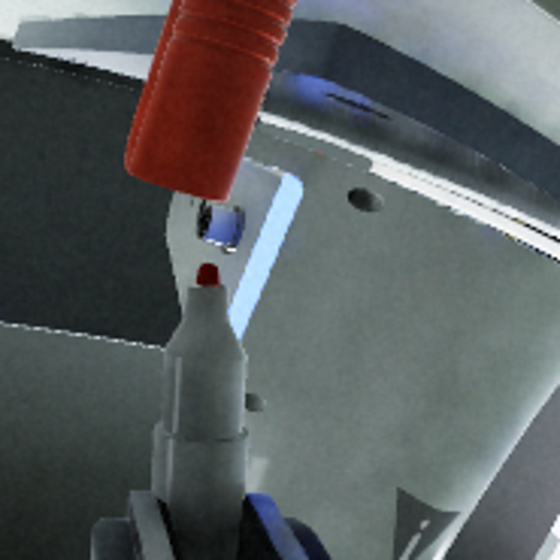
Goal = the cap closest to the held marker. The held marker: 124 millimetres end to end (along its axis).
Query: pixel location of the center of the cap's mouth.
(176, 186)
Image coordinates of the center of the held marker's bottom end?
(208, 263)
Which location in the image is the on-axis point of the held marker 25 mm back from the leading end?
(203, 401)
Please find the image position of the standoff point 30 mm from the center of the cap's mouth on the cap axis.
(127, 349)
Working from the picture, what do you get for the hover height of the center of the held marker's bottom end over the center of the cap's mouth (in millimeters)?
12 mm
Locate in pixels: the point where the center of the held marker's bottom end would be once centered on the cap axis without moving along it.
(157, 251)
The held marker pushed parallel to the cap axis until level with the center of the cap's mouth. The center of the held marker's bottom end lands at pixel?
(229, 200)
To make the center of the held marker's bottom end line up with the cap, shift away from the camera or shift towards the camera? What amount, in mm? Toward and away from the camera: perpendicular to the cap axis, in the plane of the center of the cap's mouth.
Can't tell exactly from this view: probably between 18 mm towards and 5 mm away. I'd look again from closer, or from another side.
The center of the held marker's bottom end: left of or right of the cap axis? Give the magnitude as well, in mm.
Right, 9 mm
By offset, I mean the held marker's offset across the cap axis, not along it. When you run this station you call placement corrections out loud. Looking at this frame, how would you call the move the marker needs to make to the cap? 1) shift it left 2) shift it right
1
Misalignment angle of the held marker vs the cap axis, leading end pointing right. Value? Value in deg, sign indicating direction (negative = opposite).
-15
